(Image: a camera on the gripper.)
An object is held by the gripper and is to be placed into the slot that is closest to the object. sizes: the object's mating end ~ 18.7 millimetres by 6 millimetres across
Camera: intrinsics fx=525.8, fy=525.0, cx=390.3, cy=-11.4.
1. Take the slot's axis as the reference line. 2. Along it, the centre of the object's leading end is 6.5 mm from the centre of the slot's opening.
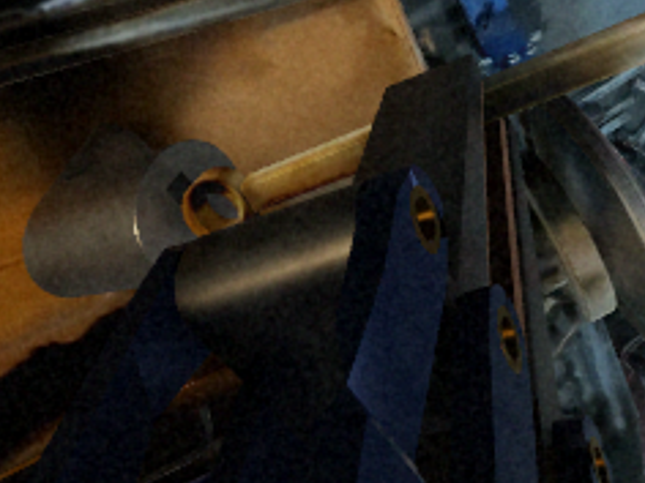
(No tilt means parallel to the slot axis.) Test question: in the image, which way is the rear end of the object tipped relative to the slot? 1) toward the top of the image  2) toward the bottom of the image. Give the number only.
1

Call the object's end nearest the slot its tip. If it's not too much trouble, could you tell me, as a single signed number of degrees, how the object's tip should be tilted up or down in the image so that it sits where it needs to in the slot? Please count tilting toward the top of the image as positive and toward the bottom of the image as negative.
+6°

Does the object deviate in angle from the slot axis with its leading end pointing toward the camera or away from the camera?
toward

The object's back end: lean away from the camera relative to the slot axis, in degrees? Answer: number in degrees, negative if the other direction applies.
9

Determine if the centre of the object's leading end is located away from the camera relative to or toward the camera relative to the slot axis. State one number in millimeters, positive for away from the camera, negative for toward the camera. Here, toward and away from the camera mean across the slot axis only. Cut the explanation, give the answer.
-6

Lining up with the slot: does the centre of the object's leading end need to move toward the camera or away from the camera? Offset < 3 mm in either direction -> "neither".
away

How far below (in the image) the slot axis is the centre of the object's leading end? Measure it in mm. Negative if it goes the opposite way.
3

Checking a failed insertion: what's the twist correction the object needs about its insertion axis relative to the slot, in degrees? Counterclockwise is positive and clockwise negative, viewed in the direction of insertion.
9°

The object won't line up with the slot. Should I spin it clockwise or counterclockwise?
Spin it 9° counterclockwise.

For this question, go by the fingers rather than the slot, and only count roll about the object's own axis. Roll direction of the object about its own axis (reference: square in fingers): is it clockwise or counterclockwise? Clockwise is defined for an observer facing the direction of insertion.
clockwise

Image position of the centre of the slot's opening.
(195, 205)

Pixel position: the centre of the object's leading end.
(194, 217)

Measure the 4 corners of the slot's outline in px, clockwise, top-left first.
(181, 170), (222, 219), (209, 240), (165, 189)

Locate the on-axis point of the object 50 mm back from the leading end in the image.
(356, 152)

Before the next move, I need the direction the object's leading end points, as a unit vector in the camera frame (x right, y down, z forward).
[-0.86, 0.43, 0.28]

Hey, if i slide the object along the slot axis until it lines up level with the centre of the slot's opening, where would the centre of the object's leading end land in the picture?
(178, 221)
